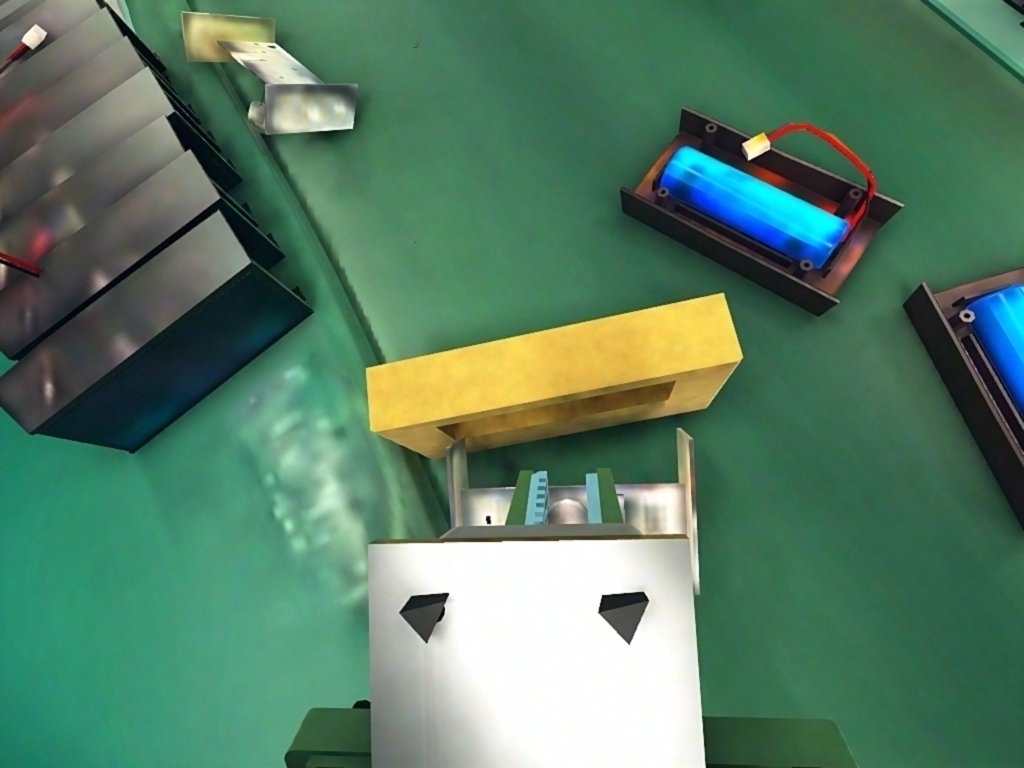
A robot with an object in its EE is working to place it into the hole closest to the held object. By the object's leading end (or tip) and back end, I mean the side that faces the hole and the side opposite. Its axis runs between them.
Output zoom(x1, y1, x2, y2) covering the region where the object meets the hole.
zoom(390, 210, 820, 640)
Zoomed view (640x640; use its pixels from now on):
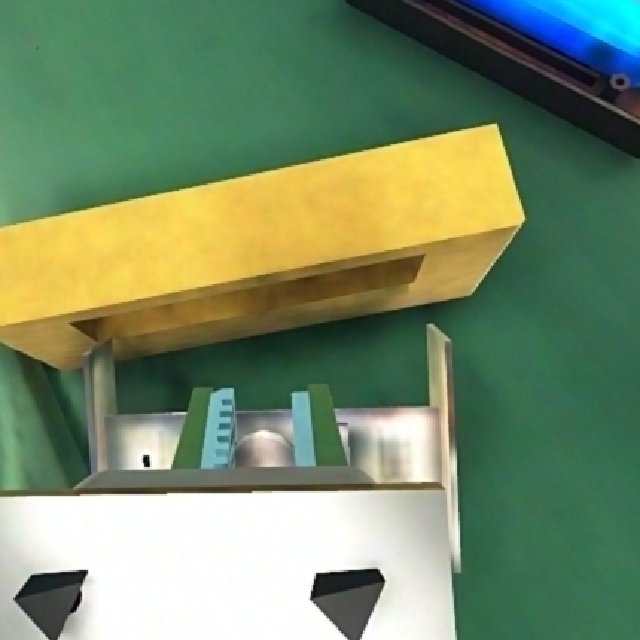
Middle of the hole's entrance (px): (247, 302)
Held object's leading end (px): (263, 338)
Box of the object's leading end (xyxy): [82, 324, 451, 354]
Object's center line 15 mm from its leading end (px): (267, 412)
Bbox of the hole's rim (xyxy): [68, 253, 426, 342]
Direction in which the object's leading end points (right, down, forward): [-0.06, -1.00, -0.06]
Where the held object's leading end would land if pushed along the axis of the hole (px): (255, 296)
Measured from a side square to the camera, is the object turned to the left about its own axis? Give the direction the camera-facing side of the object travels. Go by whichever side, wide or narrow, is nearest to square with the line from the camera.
Yes
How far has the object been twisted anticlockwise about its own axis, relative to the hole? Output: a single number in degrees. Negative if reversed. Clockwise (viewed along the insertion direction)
0
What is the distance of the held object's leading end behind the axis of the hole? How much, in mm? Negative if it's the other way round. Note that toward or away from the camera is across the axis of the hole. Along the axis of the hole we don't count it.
-3.1
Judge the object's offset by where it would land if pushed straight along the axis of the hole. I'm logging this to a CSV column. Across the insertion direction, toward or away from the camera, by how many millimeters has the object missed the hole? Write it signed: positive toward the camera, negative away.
3.1
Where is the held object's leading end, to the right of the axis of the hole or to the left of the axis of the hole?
Right
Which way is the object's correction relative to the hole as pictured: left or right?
Left
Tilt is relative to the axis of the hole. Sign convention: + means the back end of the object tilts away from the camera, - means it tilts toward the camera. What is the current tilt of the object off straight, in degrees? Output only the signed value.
+21
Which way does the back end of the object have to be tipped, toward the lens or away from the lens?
Toward the lens
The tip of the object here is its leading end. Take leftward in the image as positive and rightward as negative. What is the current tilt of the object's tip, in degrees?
-7°
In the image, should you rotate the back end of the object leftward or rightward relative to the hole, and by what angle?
Rightward, 7°
